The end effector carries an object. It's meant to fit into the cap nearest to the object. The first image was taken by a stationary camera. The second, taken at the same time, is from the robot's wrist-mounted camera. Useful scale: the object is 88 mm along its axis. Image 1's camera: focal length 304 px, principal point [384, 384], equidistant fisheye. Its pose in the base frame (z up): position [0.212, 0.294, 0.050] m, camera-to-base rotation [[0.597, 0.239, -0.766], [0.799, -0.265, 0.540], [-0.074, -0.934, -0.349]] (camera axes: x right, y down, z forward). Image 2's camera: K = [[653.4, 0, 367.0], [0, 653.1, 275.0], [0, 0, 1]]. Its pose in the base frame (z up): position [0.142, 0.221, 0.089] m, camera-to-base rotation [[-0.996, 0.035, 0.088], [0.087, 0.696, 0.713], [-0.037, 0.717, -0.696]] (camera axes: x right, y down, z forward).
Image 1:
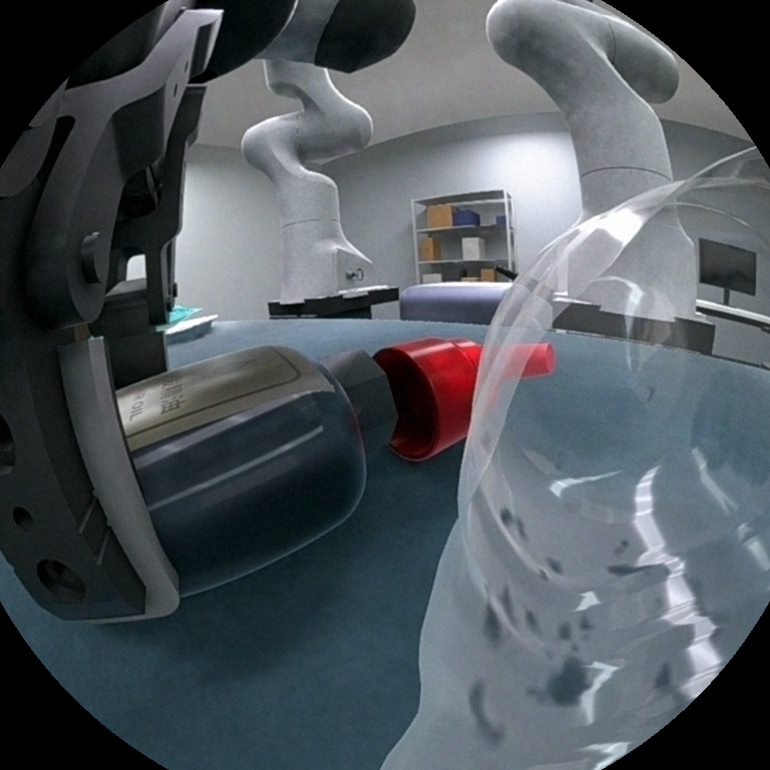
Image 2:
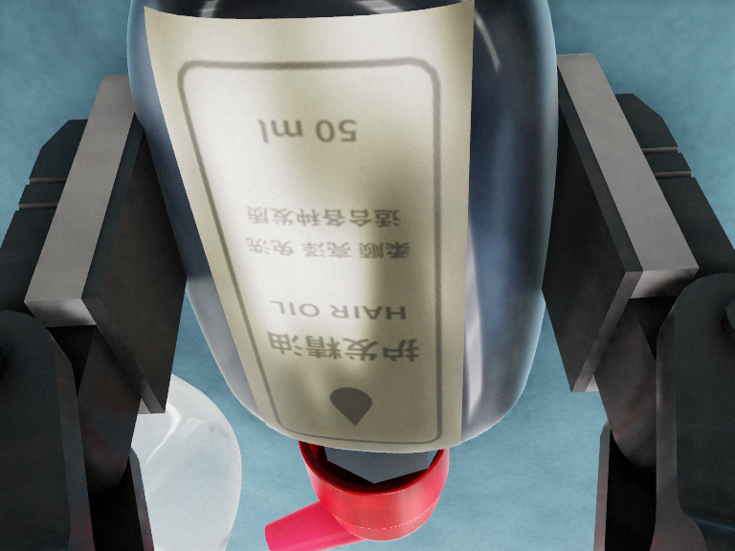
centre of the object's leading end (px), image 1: [365, 396]
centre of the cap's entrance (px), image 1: [397, 406]
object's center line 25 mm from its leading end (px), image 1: [272, 431]
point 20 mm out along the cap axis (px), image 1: [329, 430]
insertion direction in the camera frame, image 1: [0.80, -0.25, 0.55]
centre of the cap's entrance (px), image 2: [372, 422]
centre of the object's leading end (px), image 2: [383, 421]
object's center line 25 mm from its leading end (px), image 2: [373, 336]
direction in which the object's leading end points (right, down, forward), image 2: [0.08, 0.72, 0.69]
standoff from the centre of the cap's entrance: 7.7 mm
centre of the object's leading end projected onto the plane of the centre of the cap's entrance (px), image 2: [385, 441]
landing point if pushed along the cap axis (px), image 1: [389, 388]
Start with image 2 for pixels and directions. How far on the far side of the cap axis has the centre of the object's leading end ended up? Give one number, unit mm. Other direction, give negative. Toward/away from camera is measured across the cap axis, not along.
-4.7
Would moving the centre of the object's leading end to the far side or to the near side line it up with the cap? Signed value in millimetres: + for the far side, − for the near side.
4.7
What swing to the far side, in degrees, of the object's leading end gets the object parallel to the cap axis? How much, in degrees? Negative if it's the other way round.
3
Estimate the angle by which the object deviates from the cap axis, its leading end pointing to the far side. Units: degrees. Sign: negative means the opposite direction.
-3
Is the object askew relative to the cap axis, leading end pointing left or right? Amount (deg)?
left, 1°
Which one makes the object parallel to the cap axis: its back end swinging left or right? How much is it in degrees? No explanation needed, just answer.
left, 1°
